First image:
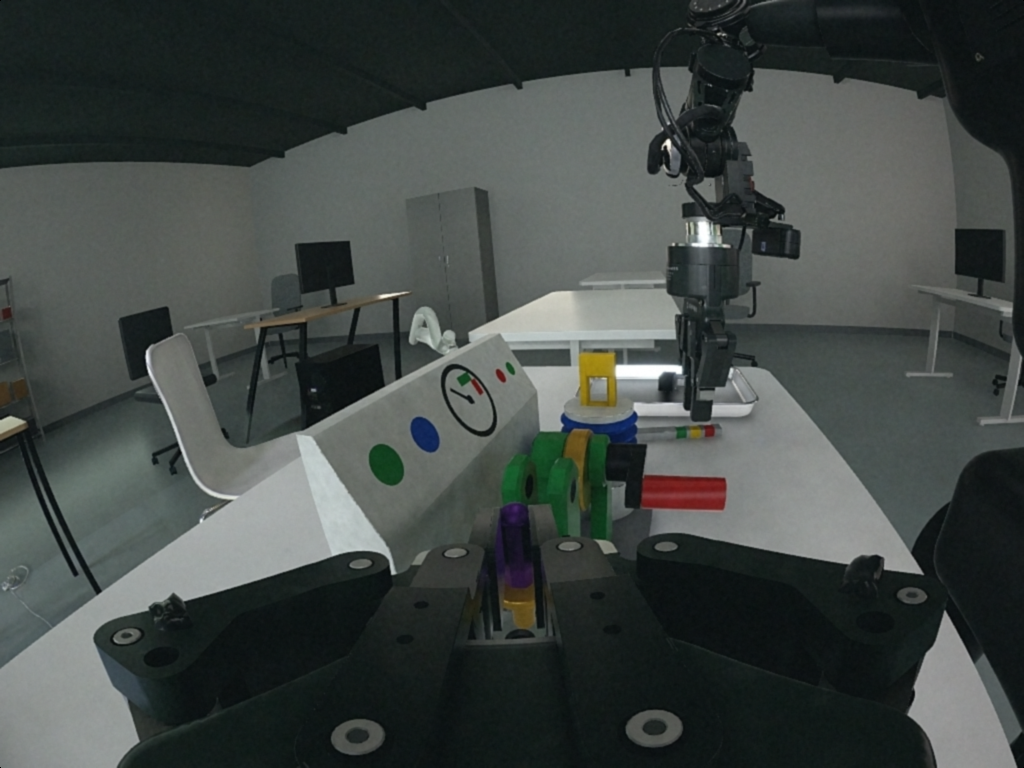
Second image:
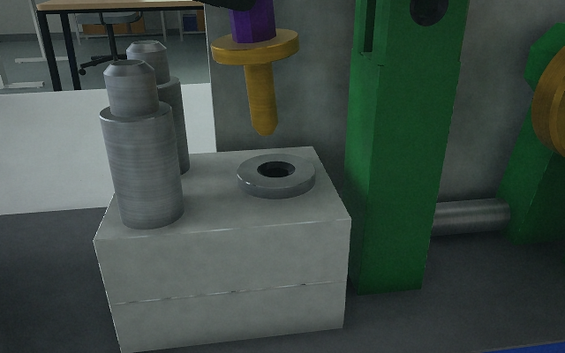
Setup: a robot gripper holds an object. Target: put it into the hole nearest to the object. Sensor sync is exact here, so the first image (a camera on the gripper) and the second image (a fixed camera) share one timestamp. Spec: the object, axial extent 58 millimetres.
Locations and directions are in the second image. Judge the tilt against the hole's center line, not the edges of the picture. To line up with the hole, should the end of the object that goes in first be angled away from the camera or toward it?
toward
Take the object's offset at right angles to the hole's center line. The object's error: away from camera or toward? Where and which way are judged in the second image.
Toward the camera.
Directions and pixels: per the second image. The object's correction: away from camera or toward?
Away from the camera.
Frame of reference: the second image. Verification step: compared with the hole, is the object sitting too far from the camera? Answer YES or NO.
NO
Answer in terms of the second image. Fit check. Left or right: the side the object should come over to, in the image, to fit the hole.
Right
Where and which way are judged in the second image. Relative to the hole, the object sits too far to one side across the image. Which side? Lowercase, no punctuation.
left
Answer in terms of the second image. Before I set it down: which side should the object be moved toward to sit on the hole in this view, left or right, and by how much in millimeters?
Right, 2.8 millimeters
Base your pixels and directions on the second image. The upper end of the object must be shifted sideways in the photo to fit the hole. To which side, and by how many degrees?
Right, 5°
